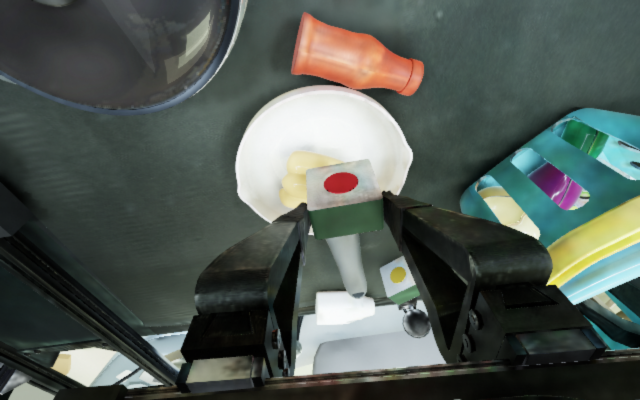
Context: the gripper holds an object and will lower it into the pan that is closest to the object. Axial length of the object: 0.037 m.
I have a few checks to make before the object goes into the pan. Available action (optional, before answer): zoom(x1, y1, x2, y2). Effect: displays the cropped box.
zoom(130, 0, 470, 340)
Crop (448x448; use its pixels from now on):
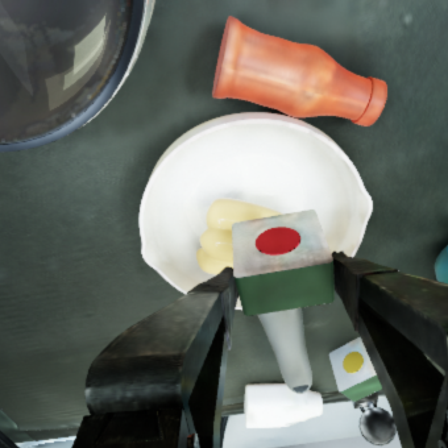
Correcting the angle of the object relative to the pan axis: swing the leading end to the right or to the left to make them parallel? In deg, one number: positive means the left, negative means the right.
1
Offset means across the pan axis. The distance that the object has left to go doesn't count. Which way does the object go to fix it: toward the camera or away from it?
Away from the camera, 11.9 mm.
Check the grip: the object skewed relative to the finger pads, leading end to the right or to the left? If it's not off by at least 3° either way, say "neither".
neither
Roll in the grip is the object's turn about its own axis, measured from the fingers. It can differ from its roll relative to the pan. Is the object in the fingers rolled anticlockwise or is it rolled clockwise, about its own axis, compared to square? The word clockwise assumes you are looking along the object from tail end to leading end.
Anticlockwise
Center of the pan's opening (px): x=254, y=231
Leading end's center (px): x=276, y=235
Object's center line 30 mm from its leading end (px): x=284, y=279
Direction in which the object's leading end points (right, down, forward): [-0.06, -0.63, 0.77]
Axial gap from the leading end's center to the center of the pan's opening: 22.5 mm
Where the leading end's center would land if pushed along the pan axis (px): x=270, y=209
